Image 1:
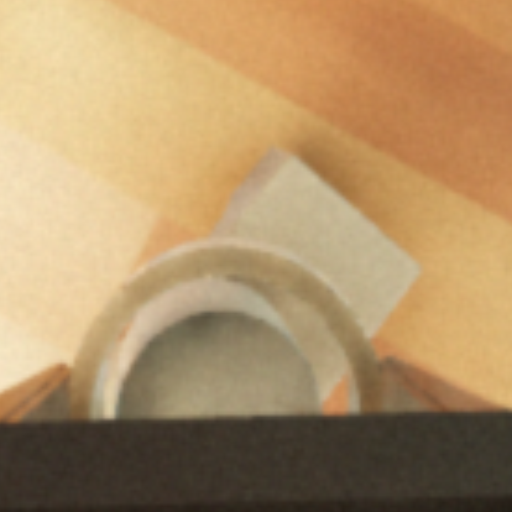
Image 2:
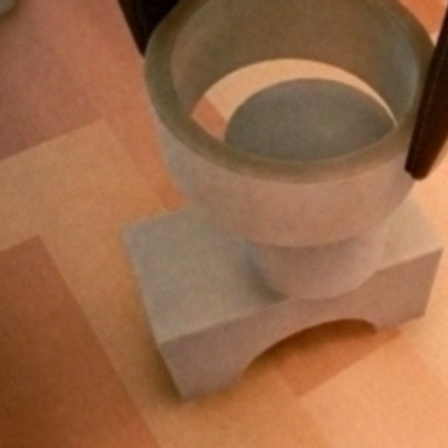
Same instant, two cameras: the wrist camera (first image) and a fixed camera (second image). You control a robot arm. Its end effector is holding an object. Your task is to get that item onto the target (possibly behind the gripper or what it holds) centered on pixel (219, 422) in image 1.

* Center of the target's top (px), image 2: [312, 136]
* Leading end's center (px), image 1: [226, 393]
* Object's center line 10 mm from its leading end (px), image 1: [226, 409]
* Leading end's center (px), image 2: [295, 137]
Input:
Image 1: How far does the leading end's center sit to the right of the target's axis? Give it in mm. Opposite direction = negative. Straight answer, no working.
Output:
0.6
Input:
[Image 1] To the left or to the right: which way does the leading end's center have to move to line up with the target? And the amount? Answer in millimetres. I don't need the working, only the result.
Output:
0.6 mm left
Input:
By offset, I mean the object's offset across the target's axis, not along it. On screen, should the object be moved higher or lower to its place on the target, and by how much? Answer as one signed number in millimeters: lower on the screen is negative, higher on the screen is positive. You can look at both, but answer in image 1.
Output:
-4.4 mm
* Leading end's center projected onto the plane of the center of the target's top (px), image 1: [224, 386]
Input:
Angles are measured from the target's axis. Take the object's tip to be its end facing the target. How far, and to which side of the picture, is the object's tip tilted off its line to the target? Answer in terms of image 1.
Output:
4.2° to the right
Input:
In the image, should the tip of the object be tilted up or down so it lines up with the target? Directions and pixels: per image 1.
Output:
up
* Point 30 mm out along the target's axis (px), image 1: [238, 499]
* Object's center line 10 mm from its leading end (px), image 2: [295, 89]
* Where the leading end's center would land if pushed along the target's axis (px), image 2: [295, 152]
